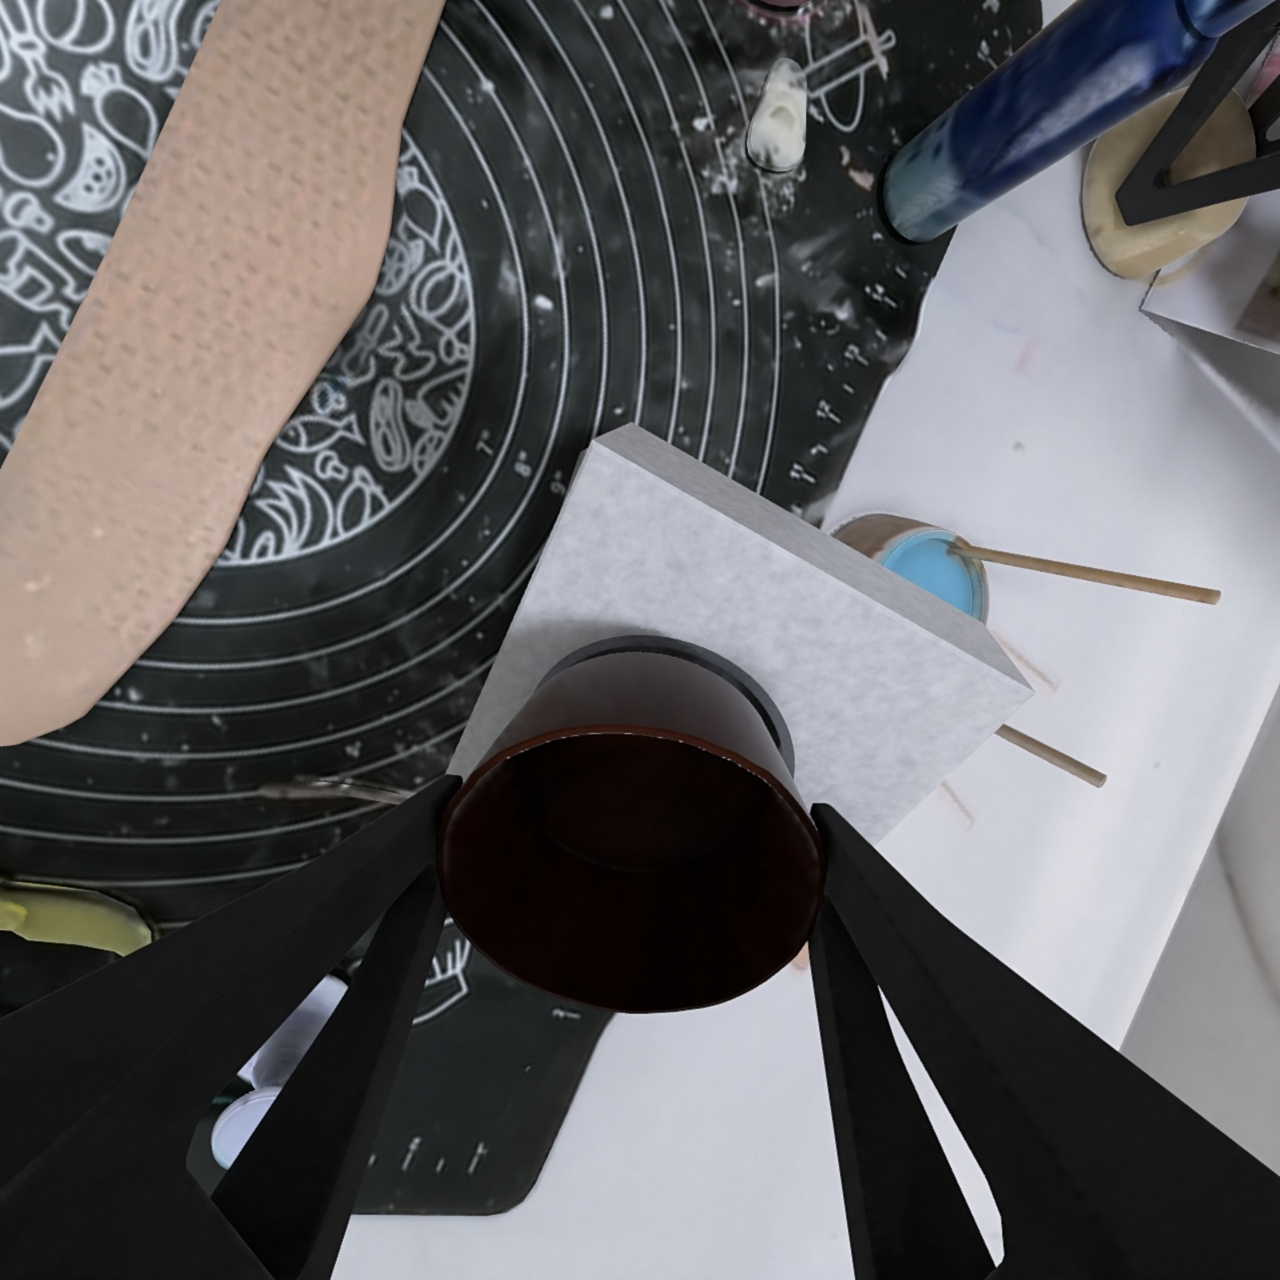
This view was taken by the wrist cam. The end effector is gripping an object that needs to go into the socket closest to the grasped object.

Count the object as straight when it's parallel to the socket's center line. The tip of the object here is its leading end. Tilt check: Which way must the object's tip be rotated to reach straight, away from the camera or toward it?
The tip must be rotated 2° toward the camera.
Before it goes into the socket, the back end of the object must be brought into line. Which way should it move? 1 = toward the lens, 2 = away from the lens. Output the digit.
2
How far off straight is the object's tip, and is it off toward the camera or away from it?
2°, away from the camera
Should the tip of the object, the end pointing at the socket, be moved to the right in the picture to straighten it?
Yes
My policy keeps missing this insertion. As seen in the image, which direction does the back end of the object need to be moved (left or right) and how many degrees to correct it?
Left, 8 degrees
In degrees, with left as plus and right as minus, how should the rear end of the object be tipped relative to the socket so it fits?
+8°
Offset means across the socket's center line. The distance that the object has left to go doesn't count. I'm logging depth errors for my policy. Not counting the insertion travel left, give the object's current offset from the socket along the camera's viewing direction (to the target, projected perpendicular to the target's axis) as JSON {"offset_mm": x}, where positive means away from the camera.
{"offset_mm": -9.6}
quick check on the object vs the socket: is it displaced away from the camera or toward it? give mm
toward the camera, 9.6 mm
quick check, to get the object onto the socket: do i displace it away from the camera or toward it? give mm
away from the camera, 9.6 mm
